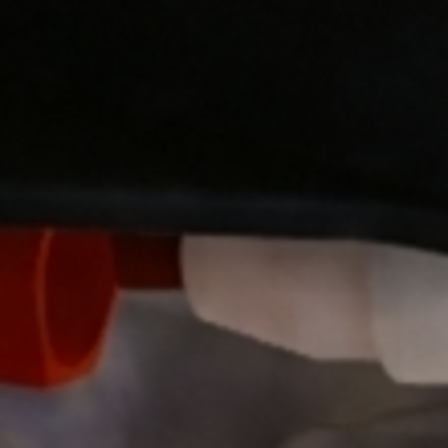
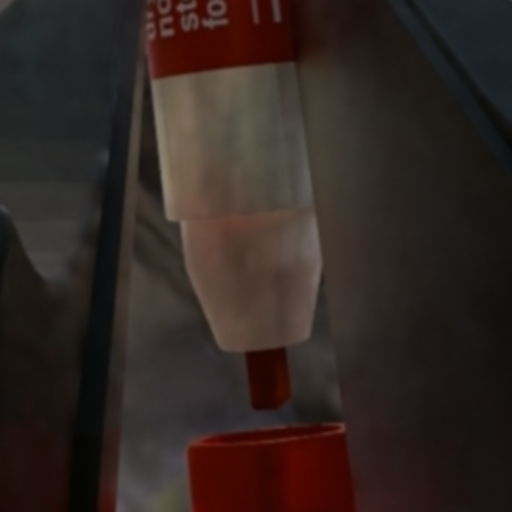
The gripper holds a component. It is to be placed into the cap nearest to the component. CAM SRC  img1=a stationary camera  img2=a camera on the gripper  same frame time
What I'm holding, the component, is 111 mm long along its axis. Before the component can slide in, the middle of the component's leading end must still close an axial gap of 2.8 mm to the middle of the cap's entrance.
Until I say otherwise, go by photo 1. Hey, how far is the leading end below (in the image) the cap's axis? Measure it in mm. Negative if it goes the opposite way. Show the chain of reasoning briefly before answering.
Leading end at (118, 249), cap at (83, 260)
Gap along the axis ≈ 2.8 mm
Pushed straight in, it lands at (78, 245)
Its miss has a component of 15.1 px toward the top of the picture
Scale that way ≈ 15.45 px/mm
Offset = 15.1 / 15.45 = 1.0 mm
=> -1.0
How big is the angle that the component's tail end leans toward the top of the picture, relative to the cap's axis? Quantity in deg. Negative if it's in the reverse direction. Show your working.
Leading end at (118, 249)
10 mm back along its center line: (265, 247)
If it were straight, that would be at (266, 265)
The difference has a component of 18.0 px toward the top of the picture
At about 16.14 px/mm, that's 18.0 / 16.14 = 1.1 mm
Its tail end leans asin(1.1 / 10) = 6° that way, so its leading end points toward the bottom of the picture
=> +6
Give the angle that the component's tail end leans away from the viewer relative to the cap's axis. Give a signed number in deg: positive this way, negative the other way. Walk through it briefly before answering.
Leading end at (118, 249)
10 mm back along its center line: (265, 247)
If it were straight, that would be at (266, 265)
The difference has a component of 2.9 px toward the viewer
At about 4.28 px/mm, that's 2.9 / 4.28 = 0.7 mm
Its tail end leans asin(0.7 / 10) = 4° that way, so its leading end points away from the viewer
=> -4
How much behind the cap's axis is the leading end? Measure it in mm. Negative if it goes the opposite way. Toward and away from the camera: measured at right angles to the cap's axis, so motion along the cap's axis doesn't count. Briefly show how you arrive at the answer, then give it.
Photo 1: leading end at (118, 249), cap at (83, 260)
Photo 2: leading end at (272, 405), cap at (271, 434)
Let g be the gap along the axis, d the offset away from photo 1's camera, and s the offset downward in photo 1
s ≈ -1.0 mm
In photo 1 it looks 2.2 mm out along the axis: 0.94 g + 0.34 d = 2.2
In photo 2 it looks 0.3 mm across the axis (right is positive): -0.75 d + 0.66 s = 0.3
Solving: g = 2.8 mm, d = -1.3 mm
=> -1.3
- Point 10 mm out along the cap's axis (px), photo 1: (228, 277)
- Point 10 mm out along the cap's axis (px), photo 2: (261, 329)
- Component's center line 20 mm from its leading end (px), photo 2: (247, 200)
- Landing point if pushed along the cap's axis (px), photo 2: (275, 435)
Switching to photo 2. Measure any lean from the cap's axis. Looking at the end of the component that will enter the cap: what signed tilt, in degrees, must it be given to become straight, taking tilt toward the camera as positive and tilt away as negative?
7°
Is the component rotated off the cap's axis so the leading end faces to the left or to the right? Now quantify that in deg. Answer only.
Right, 1 degree
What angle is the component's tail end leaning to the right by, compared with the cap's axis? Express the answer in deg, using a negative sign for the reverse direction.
-1
